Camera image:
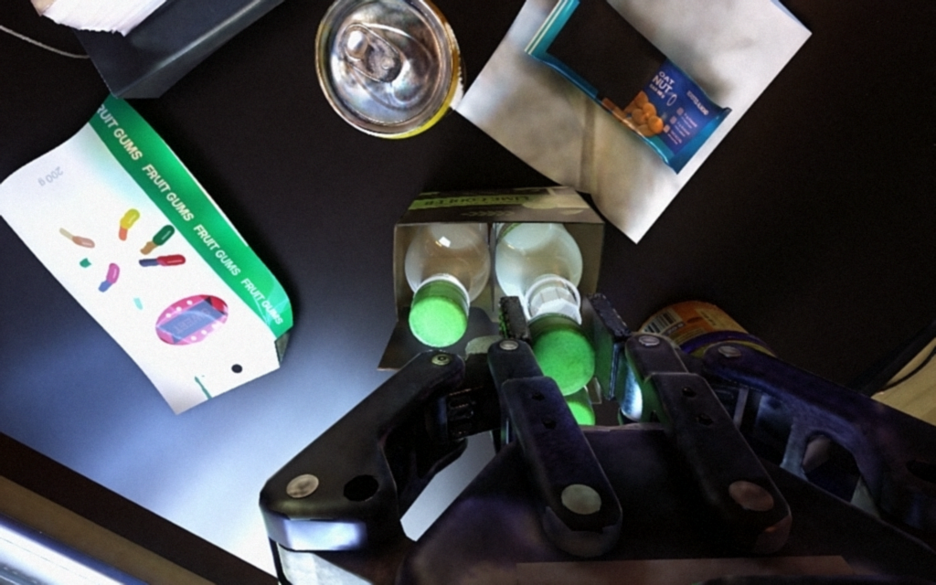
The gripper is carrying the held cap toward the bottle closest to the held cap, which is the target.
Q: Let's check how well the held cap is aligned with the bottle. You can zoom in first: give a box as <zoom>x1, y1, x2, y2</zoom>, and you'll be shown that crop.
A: <zoom>450, 260, 630, 440</zoom>
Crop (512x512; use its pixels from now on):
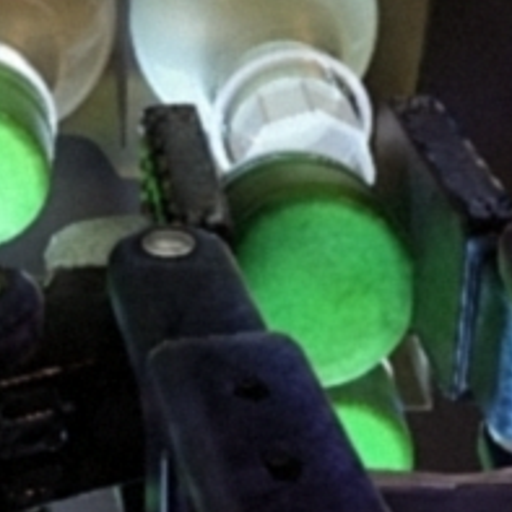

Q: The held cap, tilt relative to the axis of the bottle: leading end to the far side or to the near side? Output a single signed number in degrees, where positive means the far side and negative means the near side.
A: 11

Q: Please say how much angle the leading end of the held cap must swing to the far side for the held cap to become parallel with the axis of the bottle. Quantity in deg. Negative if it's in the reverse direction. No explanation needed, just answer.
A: -11

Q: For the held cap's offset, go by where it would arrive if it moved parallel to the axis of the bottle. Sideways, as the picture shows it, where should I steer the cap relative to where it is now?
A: Further right

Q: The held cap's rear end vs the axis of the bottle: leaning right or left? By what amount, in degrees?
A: right, 5 degrees

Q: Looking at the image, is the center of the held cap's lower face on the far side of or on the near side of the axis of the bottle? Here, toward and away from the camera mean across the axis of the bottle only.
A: near side

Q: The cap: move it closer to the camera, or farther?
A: Farther

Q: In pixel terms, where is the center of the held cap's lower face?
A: x=287, y=246

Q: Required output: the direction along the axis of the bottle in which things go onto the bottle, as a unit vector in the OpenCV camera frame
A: [0.02, -0.38, 0.92]

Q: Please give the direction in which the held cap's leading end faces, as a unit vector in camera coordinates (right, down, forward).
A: [0.00, -0.18, 0.98]

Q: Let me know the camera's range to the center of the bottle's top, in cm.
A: 20.9 cm

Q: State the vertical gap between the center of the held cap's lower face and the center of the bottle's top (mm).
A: 32 mm

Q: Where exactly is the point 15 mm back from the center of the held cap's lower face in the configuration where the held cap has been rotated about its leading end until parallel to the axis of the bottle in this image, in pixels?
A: x=305, y=307

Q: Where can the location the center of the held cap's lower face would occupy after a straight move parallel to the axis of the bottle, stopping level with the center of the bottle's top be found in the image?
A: x=257, y=142

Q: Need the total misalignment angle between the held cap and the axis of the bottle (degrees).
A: 12 degrees
